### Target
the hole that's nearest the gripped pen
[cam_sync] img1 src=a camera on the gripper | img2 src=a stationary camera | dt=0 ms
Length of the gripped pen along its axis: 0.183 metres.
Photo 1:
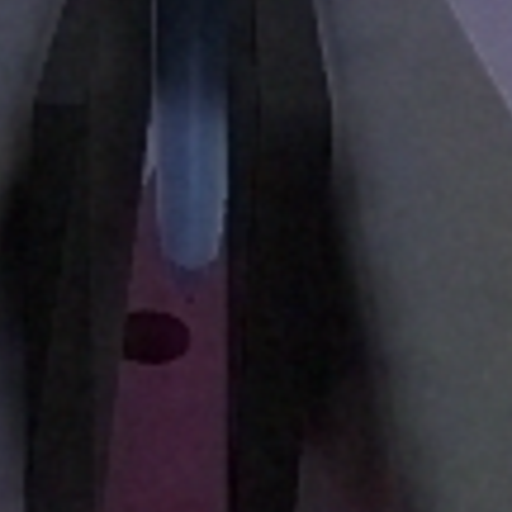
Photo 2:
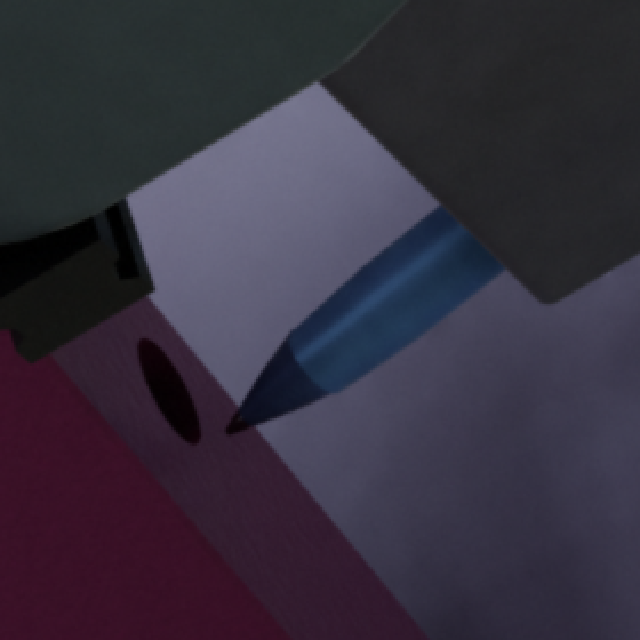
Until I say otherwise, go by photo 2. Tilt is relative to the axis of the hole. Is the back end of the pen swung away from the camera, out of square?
No
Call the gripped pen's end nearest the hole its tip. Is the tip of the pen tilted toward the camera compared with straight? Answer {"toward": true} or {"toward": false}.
{"toward": false}
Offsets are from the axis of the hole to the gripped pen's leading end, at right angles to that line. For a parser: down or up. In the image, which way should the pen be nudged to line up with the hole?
up
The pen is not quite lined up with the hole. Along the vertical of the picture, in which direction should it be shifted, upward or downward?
Upward
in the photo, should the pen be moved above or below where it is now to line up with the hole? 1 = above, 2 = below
1
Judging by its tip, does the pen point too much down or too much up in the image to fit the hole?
down
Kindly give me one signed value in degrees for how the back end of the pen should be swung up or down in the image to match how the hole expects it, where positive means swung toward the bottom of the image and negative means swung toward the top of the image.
+10°
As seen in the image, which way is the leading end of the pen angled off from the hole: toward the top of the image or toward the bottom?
bottom
